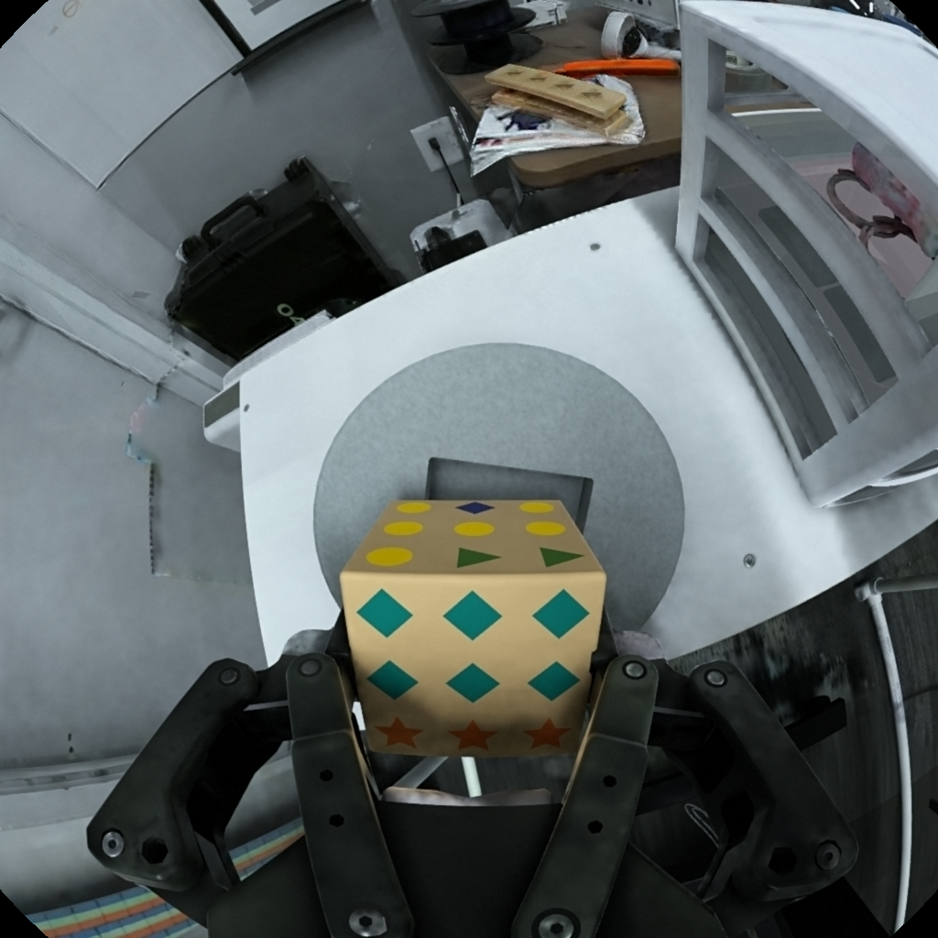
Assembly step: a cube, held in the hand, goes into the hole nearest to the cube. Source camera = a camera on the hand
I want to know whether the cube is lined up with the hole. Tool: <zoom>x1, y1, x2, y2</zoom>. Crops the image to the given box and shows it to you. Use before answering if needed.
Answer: <zoom>280, 310, 640, 670</zoom>
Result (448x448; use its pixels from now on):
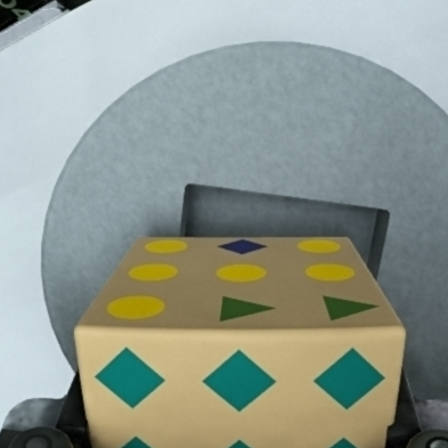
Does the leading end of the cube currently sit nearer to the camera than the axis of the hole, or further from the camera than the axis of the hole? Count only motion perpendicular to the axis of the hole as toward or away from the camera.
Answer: Further
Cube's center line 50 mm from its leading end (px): (240, 441)
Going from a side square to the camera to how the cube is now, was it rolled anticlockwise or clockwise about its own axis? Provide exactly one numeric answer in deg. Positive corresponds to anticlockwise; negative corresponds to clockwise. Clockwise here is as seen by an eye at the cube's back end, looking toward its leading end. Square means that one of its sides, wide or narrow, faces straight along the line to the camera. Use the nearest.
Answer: 1.4
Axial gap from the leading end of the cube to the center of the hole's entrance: 14.0 mm
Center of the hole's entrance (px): (274, 293)
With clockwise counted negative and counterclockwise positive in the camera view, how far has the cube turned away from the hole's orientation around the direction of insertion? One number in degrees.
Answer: +7.7°
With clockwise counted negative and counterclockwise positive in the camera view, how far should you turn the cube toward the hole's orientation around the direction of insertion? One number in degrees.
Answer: -7.7°
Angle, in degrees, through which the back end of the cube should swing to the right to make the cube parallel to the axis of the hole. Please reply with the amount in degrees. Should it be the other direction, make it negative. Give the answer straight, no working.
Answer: -1.0
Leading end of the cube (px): (243, 333)
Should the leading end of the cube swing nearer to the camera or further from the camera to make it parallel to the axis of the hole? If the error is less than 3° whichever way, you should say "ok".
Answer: ok
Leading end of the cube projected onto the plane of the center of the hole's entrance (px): (244, 312)
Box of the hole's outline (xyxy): [167, 182, 391, 386]
